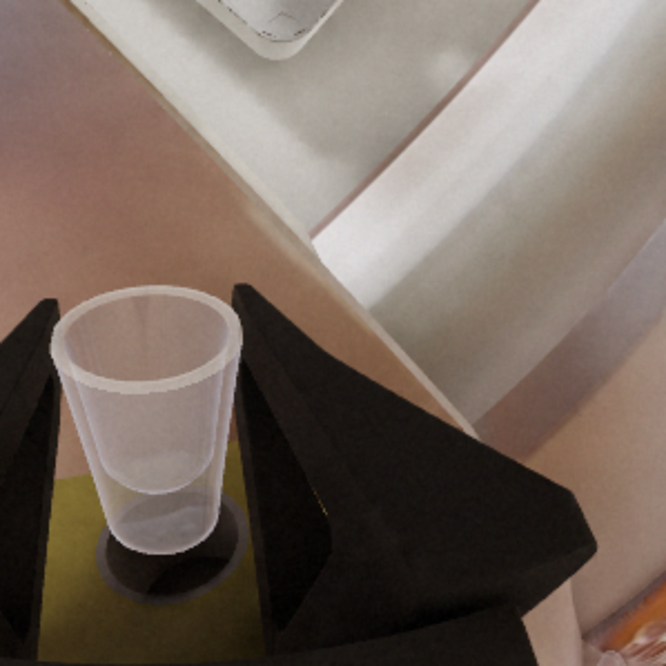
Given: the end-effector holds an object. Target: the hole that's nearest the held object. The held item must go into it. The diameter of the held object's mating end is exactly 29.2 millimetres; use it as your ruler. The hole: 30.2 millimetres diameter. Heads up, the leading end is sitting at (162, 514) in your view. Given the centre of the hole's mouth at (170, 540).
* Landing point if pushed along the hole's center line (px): (169, 528)
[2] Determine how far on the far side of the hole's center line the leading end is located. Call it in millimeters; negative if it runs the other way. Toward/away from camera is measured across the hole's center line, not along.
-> +3.6
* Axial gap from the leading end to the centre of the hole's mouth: 5.7 mm
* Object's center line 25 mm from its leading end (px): (155, 436)
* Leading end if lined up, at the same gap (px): (164, 526)
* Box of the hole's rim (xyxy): [105, 491, 238, 595]
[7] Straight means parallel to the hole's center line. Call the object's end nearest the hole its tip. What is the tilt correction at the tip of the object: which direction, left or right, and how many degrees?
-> Right, 11°
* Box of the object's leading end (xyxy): [107, 477, 218, 557]
